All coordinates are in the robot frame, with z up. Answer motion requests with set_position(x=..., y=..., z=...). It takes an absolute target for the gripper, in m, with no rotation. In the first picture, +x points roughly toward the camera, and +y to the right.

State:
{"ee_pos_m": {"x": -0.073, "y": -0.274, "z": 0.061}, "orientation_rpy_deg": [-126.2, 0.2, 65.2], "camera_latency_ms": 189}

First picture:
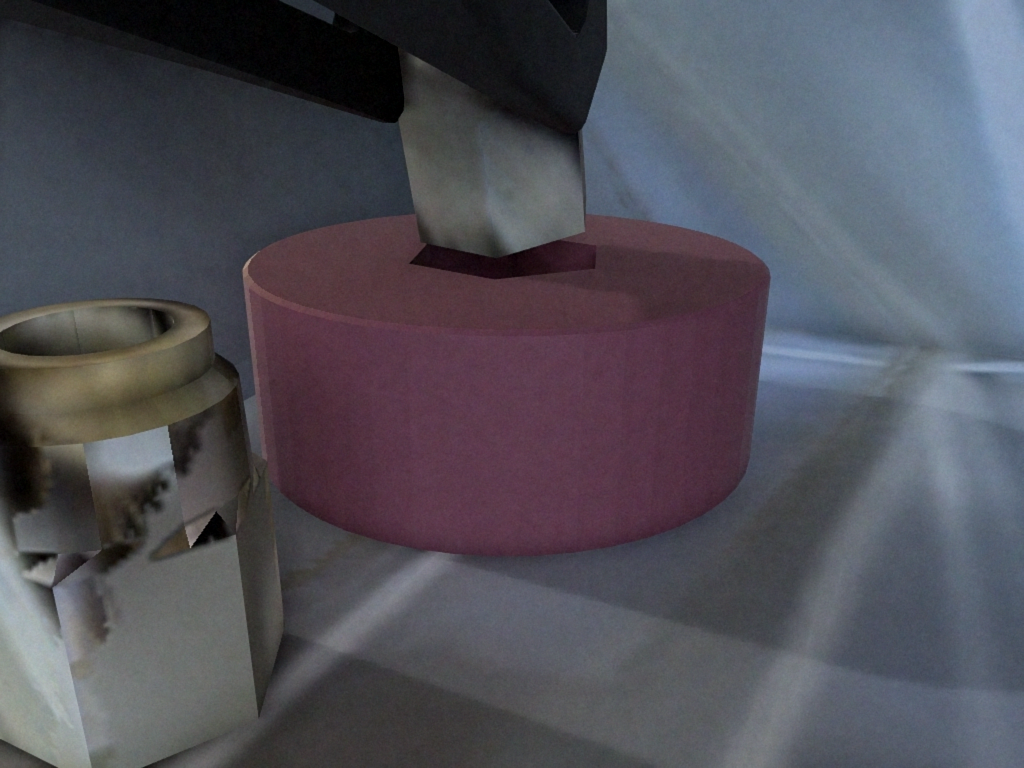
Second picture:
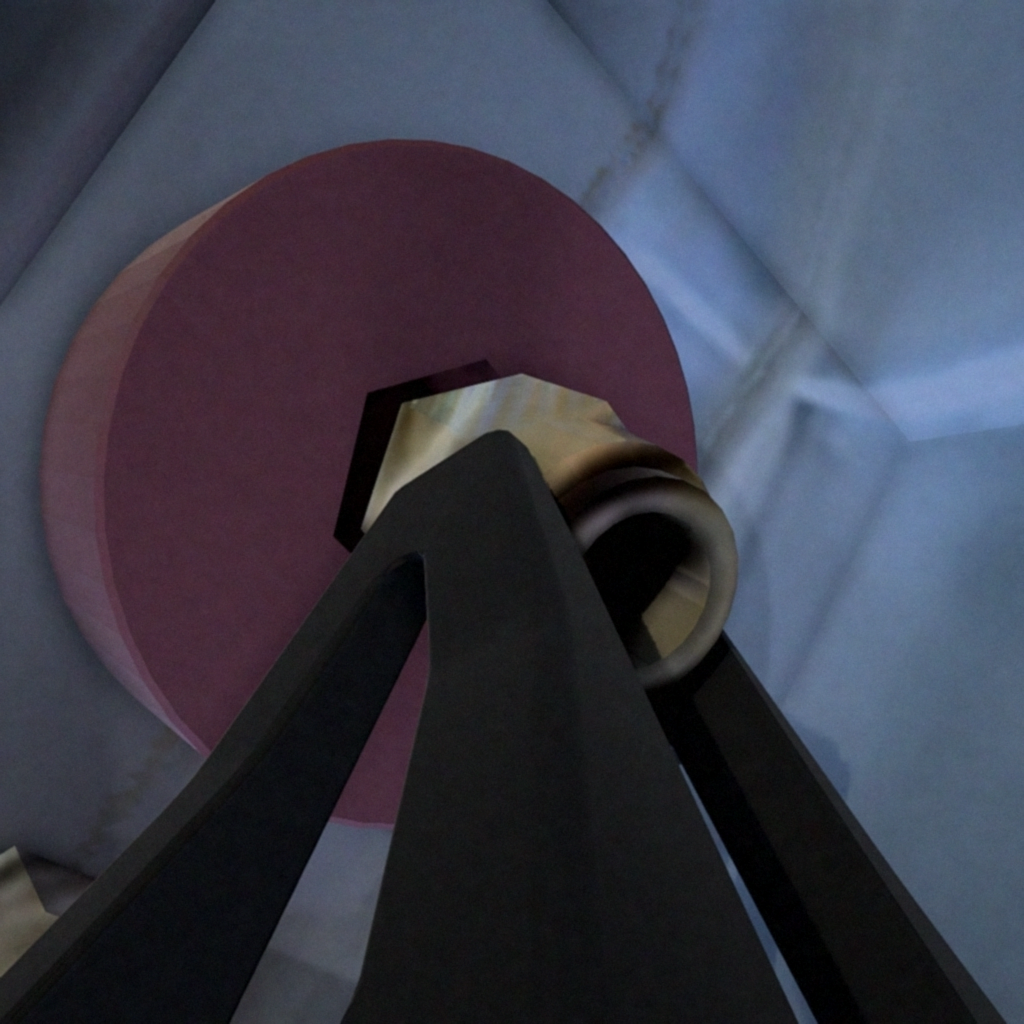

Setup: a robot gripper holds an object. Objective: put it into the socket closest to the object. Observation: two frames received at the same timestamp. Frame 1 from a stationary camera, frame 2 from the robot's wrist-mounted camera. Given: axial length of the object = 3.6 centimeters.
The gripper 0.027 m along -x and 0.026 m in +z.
set_position(x=-0.100, y=-0.274, z=0.087)
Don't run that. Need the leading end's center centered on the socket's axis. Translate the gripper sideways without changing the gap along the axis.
set_position(x=-0.073, y=-0.274, z=0.061)
